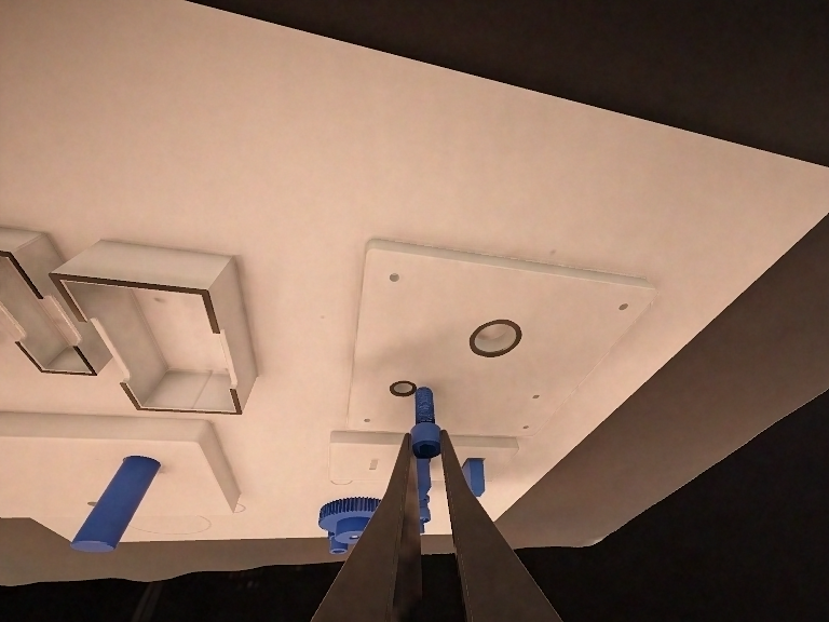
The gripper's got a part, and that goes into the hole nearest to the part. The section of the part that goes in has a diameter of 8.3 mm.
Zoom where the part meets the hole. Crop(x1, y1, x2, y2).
crop(350, 340, 470, 460)
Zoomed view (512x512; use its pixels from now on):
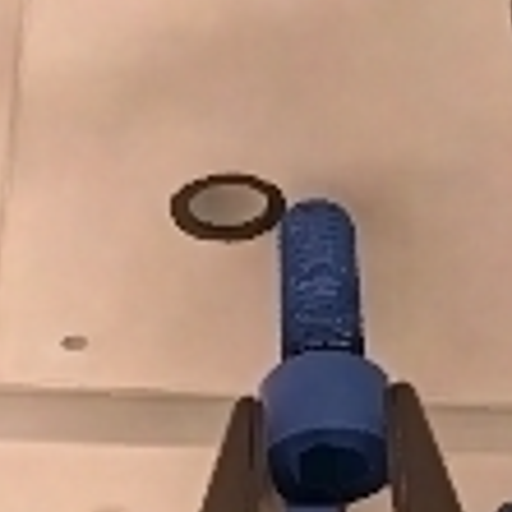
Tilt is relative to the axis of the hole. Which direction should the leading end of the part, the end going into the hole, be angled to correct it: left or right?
left
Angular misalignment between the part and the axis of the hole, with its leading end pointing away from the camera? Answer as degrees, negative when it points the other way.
6
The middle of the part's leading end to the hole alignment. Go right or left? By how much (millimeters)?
left, 9.4 mm
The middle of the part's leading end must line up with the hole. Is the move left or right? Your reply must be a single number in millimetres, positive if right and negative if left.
-9.4
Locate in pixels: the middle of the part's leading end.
(316, 225)
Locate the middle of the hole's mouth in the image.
(228, 208)
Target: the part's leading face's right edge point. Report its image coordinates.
(354, 223)
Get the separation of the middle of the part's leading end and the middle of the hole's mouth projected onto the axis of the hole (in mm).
3.0 mm
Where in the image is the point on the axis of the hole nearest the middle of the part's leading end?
(229, 231)
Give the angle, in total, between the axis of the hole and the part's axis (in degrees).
7°
